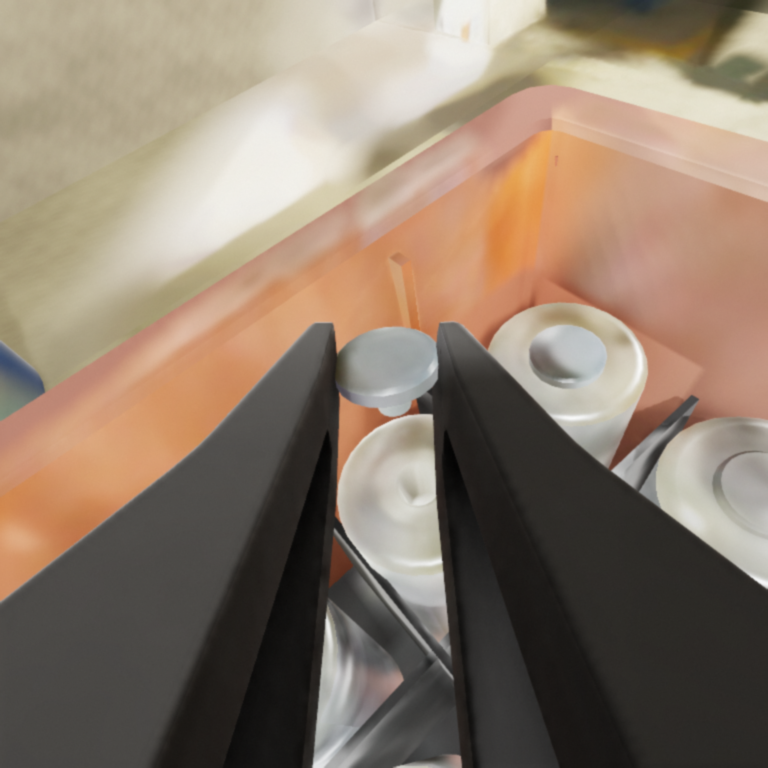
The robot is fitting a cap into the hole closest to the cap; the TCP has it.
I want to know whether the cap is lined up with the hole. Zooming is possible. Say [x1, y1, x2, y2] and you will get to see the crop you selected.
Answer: [320, 290, 570, 540]
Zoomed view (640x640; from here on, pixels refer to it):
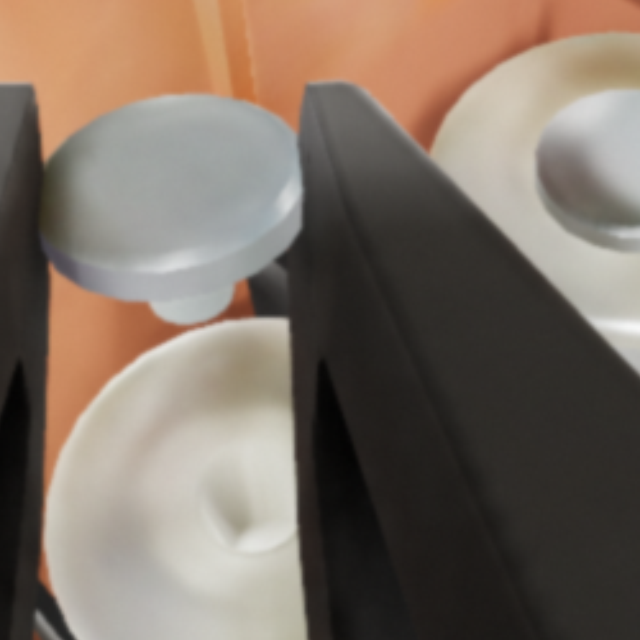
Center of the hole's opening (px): (251, 497)
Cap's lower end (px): (191, 293)
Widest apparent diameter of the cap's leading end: 88 px
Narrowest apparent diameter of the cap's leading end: 60 px
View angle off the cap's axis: 47 degrees
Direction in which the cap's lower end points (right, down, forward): [0.16, 0.75, 0.65]
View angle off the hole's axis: 25 degrees
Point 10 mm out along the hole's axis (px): (235, 438)
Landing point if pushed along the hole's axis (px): (241, 478)
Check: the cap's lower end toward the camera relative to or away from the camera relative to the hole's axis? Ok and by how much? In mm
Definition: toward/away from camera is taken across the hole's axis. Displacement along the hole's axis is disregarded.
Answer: Away, 2 mm
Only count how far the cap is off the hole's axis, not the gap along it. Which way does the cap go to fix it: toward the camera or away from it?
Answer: Toward the camera, 2 mm.
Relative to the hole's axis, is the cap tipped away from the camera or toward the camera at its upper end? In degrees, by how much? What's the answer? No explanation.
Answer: Away, 13 degrees
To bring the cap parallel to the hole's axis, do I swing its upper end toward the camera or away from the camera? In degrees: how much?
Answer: Toward, 13 degrees
